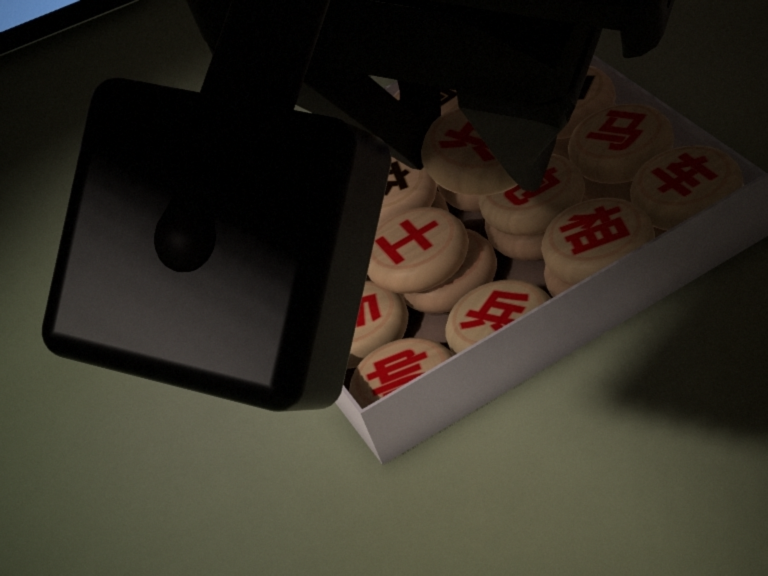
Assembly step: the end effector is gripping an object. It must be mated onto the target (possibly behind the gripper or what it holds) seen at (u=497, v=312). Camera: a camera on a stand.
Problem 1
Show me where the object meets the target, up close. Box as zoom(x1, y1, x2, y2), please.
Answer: zoom(320, 110, 700, 490)
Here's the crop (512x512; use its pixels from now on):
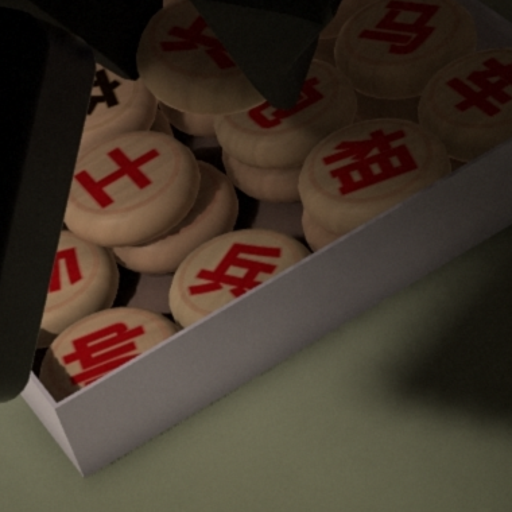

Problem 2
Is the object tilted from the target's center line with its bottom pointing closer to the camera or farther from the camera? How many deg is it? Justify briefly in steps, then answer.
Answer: Bottom at (216, 71)
10 mm back along its center line: (214, 25)
If it were straight, that would be at (201, 24)
The difference has a component of 3.6 px closer to the camera
At about 3.39 px/mm, that's 3.6 / 3.39 = 1.1 mm
Its back end leans asin(1.1 / 10) = 6° that way, so its bottom points farther from the camera
=> 6° farther

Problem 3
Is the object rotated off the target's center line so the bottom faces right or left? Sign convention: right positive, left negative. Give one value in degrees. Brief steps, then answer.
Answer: Bottom at (216, 71)
10 mm back along its center line: (214, 25)
If it were straight, that would be at (201, 24)
The difference has a component of 11.4 px right
At about 6.05 px/mm, that's 11.4 / 6.05 = 1.9 mm
Its back end leans asin(1.9 / 10) = 11° that way, so its bottom points left
=> -11

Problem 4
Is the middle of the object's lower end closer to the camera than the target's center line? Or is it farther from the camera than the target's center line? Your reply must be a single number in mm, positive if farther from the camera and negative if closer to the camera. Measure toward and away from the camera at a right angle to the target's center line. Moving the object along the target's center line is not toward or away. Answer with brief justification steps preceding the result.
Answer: Bottom at (216, 71), target at (238, 272)
Gap along the axis ≈ 33.7 mm
Pushed straight on, it lands at (262, 217)
Its miss has a component of 45.1 px farther from the camera
Scale that way ≈ 3.65 px/mm
Offset = 45.1 / 3.65 = 12.4 mm
=> 12.4

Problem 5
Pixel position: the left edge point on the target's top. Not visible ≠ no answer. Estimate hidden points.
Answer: (170, 294)

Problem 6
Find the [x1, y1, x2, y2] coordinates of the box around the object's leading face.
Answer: [142, 24, 290, 121]

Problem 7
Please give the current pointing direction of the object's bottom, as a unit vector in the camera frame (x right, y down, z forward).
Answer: [0.08, 0.70, 0.71]
